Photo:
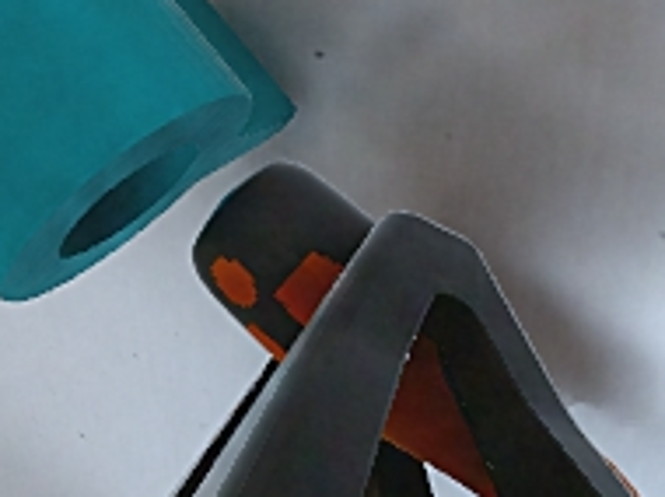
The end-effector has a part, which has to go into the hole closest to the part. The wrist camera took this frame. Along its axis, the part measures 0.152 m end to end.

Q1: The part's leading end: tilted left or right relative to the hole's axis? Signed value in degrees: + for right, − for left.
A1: -8
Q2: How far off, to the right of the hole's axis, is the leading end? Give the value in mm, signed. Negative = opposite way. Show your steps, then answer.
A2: Leading end at (227,199), hole at (129,202)
Gap along the axis ≈ 8.5 mm
Pushed straight in, it lands at (192,155)
Its miss has a component of 78.2 px right
Scale that way ≈ 6.81 px/mm
Offset = 78.2 / 6.81 = 11.5 mm
So: 11.5
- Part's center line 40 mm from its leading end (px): (428,381)
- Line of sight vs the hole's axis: 77 degrees
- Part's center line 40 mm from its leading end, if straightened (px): (400,408)
